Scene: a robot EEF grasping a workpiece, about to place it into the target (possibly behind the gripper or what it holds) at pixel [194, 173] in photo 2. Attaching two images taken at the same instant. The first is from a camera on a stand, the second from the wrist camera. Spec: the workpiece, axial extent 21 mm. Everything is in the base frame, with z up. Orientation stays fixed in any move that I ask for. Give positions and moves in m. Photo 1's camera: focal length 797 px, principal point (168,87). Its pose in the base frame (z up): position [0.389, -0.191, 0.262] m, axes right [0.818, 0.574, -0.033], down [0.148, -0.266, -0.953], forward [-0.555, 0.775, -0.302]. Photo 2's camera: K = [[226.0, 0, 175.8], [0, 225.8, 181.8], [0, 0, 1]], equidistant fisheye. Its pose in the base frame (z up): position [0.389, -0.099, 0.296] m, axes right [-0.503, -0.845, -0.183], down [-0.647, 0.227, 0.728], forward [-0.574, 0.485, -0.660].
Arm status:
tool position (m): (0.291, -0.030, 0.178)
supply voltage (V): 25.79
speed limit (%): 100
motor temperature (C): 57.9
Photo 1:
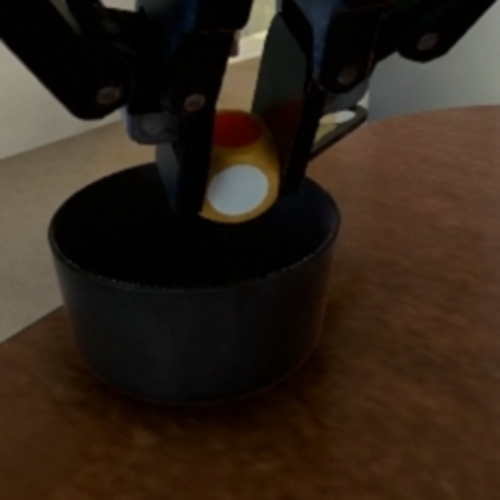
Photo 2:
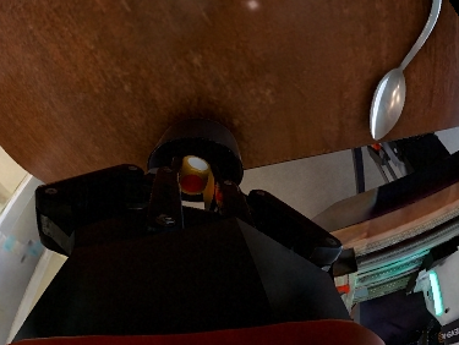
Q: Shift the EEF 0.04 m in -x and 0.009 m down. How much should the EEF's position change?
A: (-0.040, 0.000, -0.009)
